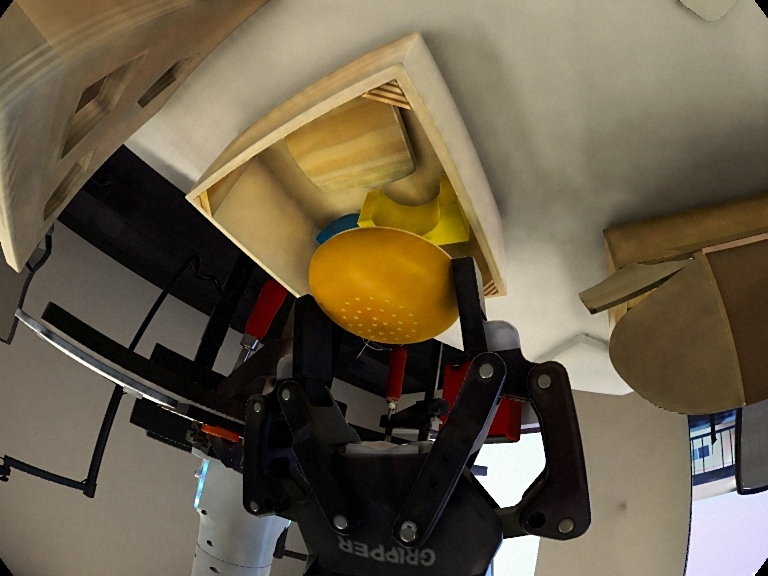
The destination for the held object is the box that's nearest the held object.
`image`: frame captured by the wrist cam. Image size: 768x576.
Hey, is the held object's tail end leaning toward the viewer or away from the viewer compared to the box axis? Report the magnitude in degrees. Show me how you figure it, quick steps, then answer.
Leading end at (387, 283)
20 mm back along its center line: (379, 319)
If it were straight, that would be at (380, 321)
The difference has a component of 1.4 px toward the viewer
At about 1.11 px/mm, that's 1.4 / 1.11 = 1.3 mm
Its tail end leans asin(1.3 / 20) = 4° that way, so its leading end points away from the viewer
Final answer: Toward, 4°

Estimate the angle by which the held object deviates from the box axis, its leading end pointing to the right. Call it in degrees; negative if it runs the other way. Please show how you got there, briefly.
Leading end at (387, 283)
20 mm back along its center line: (379, 319)
If it were straight, that would be at (380, 321)
The difference has a component of 1.8 px to the left
At about 2.36 px/mm, that's 1.8 / 2.36 = 0.8 mm
Its tail end leans asin(0.8 / 20) = 2° that way, so its leading end points to the right
Final answer: 2
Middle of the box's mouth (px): (344, 243)
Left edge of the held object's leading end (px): (315, 261)
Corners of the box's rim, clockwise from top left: (192, 199), (395, 78), (499, 292), (325, 317)
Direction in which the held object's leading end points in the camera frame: [0.19, -0.77, 0.60]
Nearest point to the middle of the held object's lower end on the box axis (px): (335, 273)
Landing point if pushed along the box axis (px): (394, 252)
